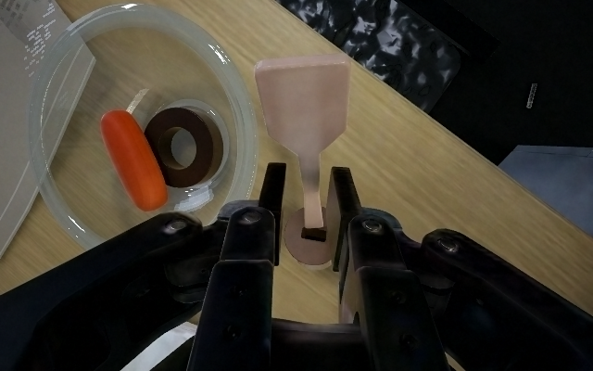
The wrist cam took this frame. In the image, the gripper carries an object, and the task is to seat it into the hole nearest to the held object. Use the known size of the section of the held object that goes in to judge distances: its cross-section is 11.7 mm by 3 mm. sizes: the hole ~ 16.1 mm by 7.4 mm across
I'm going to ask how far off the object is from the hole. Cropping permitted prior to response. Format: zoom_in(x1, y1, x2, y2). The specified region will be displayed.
zoom_in(270, 170, 370, 270)
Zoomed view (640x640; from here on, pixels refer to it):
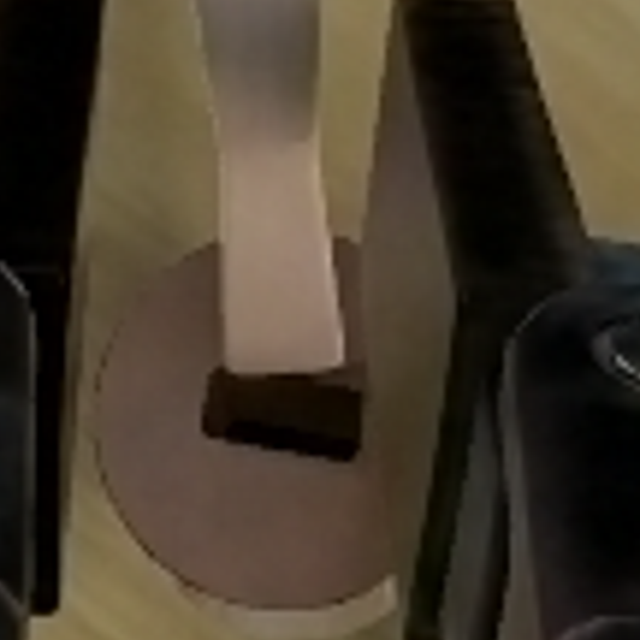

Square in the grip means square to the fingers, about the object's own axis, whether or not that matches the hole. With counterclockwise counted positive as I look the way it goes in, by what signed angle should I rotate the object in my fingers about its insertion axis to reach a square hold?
-6°

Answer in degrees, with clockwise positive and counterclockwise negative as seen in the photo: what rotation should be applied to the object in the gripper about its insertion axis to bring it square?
+6°

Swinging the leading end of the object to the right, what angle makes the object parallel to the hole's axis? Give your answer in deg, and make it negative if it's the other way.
+1

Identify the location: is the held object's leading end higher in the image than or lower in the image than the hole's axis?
Higher

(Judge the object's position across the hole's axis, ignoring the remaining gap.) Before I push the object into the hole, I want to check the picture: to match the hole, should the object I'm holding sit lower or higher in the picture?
lower

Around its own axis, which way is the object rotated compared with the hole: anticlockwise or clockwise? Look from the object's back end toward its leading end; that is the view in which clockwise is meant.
Anticlockwise

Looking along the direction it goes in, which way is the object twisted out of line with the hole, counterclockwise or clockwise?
It's twisted 14° counterclockwise out of line.

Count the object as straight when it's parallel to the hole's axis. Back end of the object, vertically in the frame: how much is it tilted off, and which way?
3°, up

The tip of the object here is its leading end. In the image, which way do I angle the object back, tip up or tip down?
Tip up

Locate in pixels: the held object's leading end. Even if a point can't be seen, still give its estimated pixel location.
(284, 360)

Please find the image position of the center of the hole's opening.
(283, 413)

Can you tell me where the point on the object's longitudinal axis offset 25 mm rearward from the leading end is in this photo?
(278, 289)

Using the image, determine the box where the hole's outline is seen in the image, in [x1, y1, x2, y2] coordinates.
[197, 364, 368, 464]

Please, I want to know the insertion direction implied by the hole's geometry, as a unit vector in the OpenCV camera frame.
[0.08, 0.31, 0.95]

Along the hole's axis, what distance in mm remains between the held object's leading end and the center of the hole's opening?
Hard to tell from nearly end-on: about 0 to 18 mm. A side view would help.

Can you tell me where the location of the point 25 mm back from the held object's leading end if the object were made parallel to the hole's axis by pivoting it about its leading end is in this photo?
(276, 305)

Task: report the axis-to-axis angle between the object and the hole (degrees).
3
